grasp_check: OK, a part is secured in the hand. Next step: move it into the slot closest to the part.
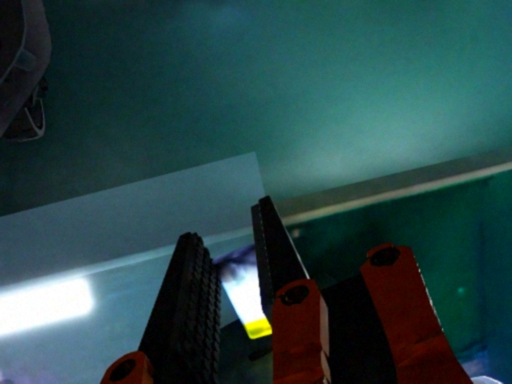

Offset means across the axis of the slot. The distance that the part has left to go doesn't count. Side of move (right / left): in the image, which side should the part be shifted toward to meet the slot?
Left
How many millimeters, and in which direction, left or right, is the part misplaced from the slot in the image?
2.5 mm, right
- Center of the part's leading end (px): [277, 330]
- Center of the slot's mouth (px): [275, 344]
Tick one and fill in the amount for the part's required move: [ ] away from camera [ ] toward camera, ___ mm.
Away from camera, 2.0 mm
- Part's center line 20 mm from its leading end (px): [253, 282]
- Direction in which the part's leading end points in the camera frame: [0.43, 0.89, 0.18]
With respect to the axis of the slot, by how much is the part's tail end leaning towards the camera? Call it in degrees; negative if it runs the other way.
-4
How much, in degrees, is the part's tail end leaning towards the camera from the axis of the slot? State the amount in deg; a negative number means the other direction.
-4
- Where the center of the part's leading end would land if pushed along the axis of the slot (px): [283, 343]
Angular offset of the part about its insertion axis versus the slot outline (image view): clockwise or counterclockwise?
clockwise
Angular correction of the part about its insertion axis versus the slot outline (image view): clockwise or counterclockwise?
counterclockwise
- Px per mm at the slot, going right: 2.8
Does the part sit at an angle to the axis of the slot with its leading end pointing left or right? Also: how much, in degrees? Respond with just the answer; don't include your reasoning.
1° right
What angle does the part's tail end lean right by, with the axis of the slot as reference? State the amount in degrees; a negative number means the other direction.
-1
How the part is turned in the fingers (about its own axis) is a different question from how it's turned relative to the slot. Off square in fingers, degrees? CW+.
+14°
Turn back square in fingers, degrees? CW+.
-14°
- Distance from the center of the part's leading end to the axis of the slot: 3.2 mm
